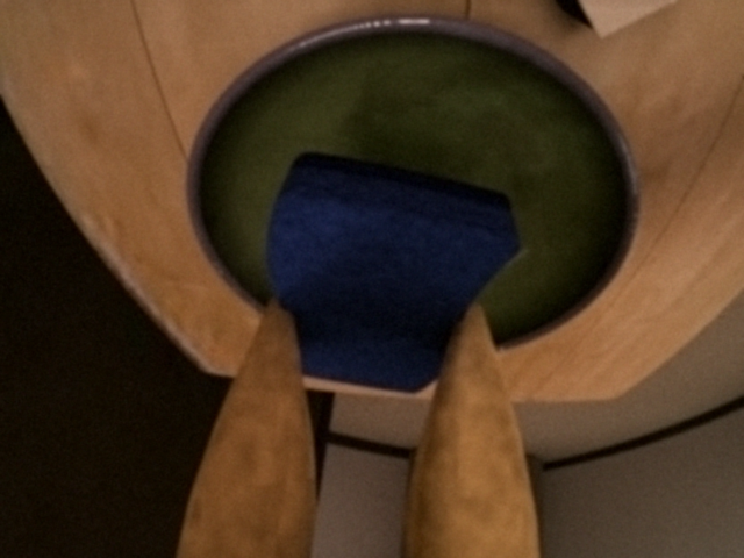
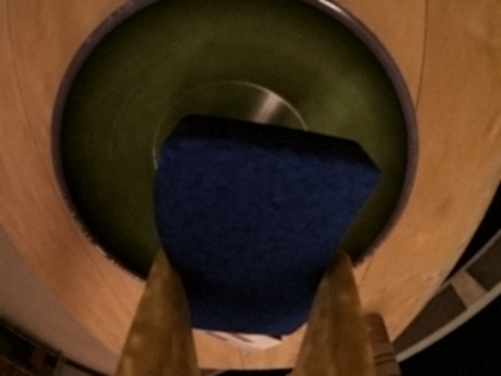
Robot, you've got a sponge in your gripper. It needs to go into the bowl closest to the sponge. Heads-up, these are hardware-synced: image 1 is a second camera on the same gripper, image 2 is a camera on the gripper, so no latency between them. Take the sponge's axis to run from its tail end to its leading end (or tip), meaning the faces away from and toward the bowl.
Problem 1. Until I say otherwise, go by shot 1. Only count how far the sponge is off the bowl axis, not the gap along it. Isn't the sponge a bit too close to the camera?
Yes

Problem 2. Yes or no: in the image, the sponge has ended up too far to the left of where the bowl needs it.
Yes

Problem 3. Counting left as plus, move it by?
-12.9 mm
